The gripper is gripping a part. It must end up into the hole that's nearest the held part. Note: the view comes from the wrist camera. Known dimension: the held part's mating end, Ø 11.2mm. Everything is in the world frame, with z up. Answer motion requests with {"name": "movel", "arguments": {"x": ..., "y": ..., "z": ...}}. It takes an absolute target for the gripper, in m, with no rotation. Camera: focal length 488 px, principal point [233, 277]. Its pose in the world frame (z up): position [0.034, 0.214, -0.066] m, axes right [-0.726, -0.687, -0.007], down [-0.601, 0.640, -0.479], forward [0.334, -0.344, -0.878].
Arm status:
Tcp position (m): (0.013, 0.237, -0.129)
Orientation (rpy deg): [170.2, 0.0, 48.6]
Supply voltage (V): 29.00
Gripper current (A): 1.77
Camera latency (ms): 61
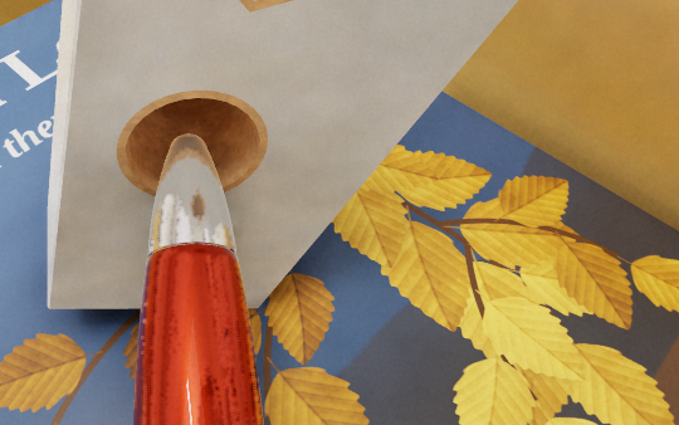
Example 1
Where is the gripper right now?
(0.013, 0.237, -0.129)
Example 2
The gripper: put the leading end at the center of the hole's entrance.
{"name": "movel", "arguments": {"x": 0.013, "y": 0.236, "z": -0.132}}
